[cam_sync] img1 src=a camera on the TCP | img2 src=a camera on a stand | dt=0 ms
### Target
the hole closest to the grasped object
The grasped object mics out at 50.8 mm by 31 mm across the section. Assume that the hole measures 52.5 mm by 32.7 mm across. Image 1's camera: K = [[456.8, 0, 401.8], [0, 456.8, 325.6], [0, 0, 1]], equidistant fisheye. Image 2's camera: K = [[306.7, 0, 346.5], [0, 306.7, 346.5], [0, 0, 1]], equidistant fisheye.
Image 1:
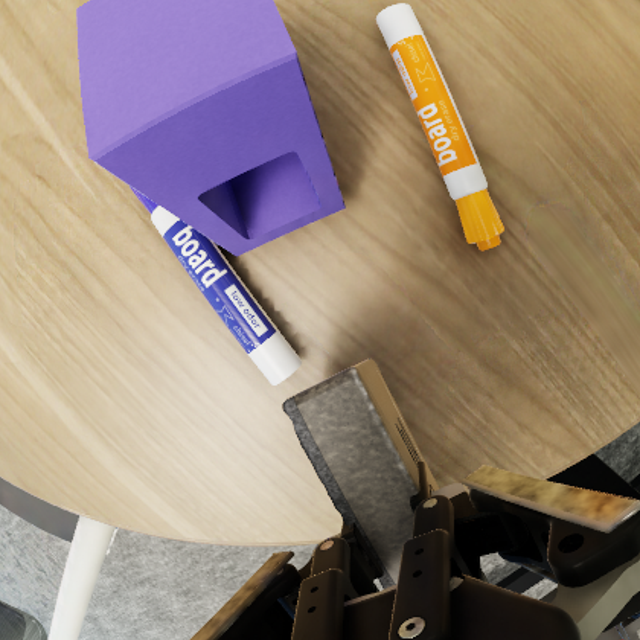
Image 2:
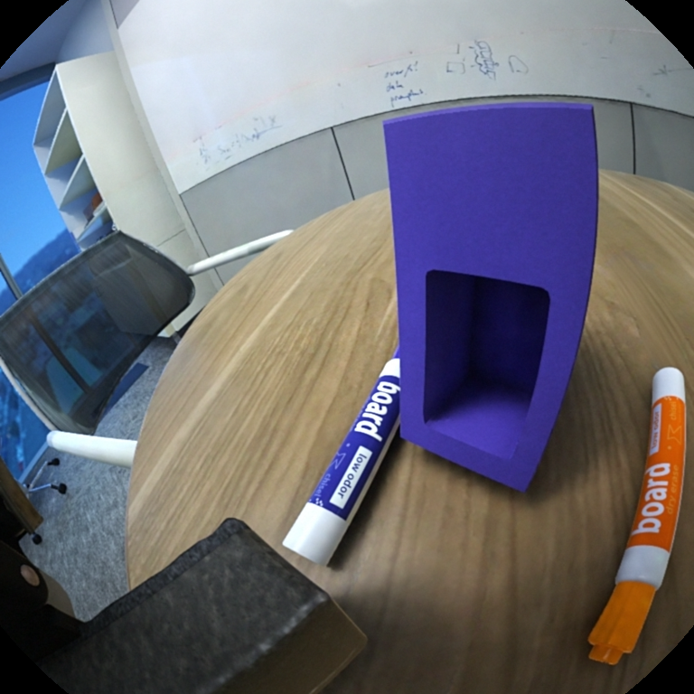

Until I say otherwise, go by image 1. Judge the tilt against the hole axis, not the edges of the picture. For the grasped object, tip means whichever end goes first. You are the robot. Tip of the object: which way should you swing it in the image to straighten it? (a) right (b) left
a
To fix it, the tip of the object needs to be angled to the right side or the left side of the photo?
It needs to be angled to the right side.
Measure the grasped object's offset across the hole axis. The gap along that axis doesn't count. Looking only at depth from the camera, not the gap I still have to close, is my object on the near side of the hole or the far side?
It's on the far side.
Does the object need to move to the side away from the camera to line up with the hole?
No
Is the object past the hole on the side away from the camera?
Yes
